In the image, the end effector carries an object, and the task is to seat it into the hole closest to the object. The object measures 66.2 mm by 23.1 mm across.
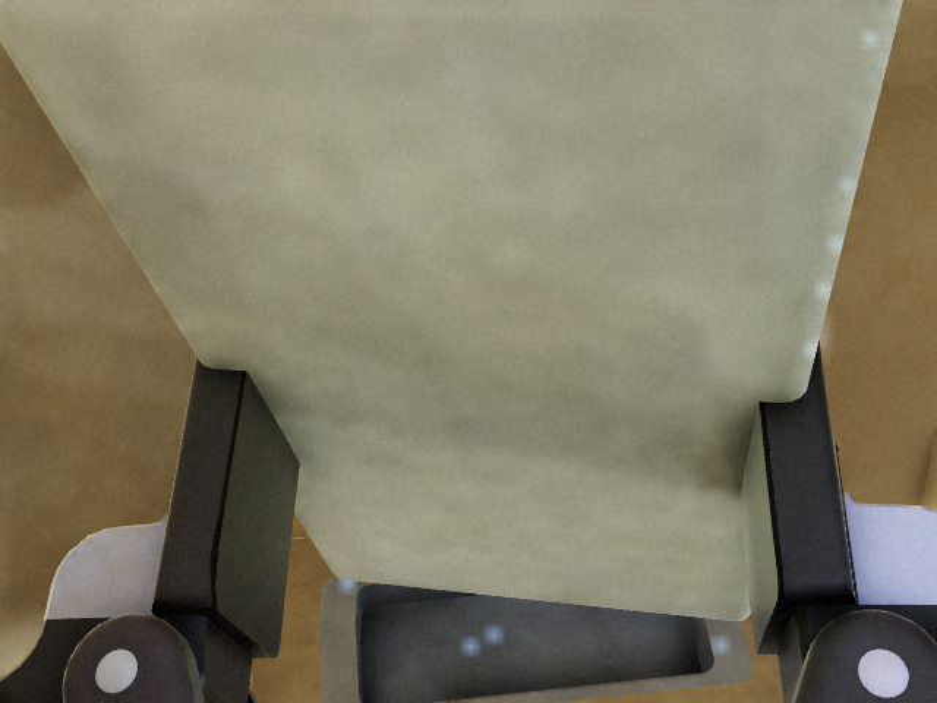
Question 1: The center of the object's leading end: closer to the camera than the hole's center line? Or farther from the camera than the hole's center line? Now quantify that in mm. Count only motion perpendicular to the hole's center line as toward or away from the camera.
farther, 0.3 mm
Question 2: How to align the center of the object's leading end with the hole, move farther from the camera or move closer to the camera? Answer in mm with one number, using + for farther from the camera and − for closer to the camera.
-0.3
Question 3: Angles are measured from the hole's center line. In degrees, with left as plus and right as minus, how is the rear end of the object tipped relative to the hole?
+8°
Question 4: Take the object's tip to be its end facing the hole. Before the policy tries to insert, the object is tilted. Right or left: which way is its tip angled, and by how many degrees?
Right, 8 degrees
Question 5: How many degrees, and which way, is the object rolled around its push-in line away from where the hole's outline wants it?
15° clockwise.
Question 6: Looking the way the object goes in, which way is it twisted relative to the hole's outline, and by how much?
Clockwise, 15°
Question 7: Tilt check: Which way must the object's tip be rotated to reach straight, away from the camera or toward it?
The tip must be rotated 2° toward the camera.
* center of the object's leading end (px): (541, 536)
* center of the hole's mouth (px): (531, 628)
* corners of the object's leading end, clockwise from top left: (361, 459), (752, 491), (750, 626), (332, 581)
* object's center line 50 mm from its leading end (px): (510, 369)
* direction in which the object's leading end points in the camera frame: [0.13, 0.55, 0.82]
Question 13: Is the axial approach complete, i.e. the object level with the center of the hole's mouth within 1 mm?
no
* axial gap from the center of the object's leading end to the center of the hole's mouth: 40.4 mm
